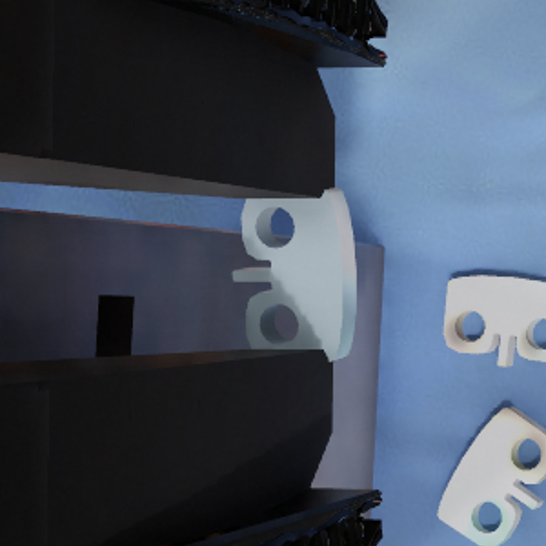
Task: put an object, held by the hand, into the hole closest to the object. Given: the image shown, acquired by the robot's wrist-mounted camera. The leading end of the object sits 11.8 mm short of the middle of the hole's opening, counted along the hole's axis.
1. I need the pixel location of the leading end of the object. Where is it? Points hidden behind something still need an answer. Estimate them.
(239, 273)
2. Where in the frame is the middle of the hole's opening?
(110, 398)
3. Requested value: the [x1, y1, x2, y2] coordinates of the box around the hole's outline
[86, 295, 134, 504]
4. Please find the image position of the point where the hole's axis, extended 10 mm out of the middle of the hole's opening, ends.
(200, 402)
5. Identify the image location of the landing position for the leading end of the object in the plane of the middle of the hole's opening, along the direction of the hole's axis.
(135, 270)
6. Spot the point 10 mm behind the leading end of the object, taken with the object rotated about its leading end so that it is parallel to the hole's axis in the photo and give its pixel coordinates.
(329, 277)
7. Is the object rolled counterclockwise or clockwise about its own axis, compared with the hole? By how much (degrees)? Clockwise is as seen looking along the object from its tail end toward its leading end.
counterclockwise, 7.7°
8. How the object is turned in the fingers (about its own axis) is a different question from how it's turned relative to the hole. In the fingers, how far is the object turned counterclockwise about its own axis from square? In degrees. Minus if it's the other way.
6.5
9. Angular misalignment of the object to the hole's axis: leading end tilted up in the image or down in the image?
down
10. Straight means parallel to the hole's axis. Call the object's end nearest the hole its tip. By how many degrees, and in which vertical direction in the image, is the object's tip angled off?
1.7° down
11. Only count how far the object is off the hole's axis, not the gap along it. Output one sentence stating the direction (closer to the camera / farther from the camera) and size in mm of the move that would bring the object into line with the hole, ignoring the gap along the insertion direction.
Move it 3.0 mm closer to the camera.
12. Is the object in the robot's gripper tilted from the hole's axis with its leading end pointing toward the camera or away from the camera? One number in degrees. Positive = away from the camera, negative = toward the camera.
1.1
